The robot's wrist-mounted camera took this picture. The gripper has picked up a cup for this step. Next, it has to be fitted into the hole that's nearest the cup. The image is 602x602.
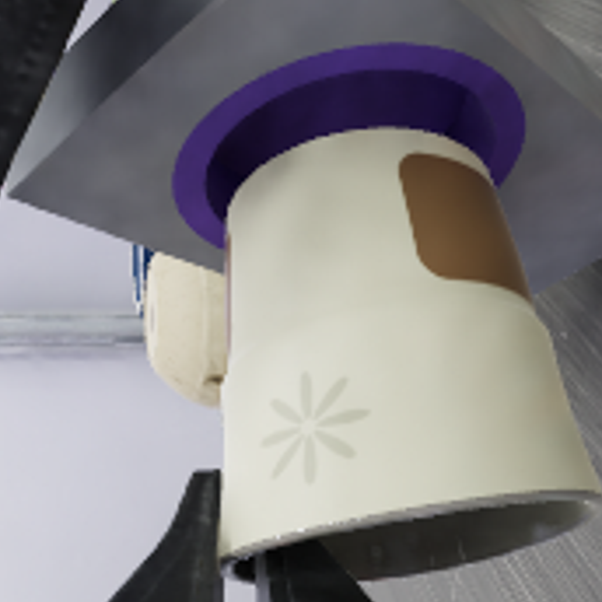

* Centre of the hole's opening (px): [353, 171]
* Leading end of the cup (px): [361, 205]
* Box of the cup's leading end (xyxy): [232, 122, 487, 271]
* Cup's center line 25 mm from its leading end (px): [375, 297]
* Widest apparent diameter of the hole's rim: 297 px
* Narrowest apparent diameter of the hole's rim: 171 px
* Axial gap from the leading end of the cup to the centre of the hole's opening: 6 mm
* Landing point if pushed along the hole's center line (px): [356, 185]
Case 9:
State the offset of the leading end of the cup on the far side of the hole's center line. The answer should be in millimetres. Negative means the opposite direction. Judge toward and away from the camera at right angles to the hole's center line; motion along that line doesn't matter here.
+6
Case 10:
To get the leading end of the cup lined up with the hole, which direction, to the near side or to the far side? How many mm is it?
Near side, 6 mm
